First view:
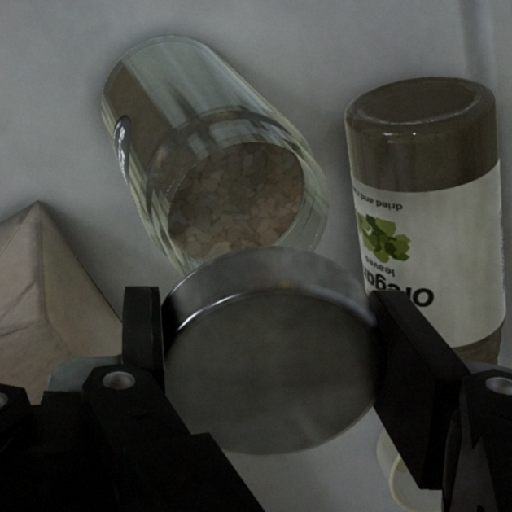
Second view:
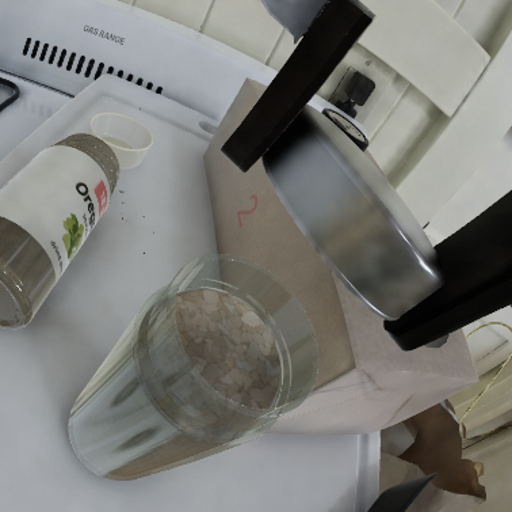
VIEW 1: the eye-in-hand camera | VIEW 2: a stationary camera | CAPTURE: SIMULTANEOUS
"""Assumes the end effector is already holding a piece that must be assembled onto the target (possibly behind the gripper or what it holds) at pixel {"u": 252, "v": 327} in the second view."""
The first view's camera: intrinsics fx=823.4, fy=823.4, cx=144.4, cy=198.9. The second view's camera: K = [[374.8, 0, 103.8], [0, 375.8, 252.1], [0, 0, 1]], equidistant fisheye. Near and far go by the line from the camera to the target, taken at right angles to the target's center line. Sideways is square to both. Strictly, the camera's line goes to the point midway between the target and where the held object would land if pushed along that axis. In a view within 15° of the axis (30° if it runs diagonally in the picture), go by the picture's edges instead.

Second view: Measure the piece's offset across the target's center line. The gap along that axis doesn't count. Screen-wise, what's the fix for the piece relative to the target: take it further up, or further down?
Take it further down on the screen.

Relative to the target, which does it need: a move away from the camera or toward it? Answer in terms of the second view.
toward

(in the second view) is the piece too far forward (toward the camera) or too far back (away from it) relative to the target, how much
too far back, 16.1 mm

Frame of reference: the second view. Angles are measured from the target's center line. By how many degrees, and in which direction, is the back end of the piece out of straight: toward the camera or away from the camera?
10°, away from the camera

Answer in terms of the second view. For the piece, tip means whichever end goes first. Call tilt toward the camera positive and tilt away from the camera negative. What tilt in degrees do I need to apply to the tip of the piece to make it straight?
-10°

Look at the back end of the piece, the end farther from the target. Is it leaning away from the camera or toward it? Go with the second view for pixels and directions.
Away
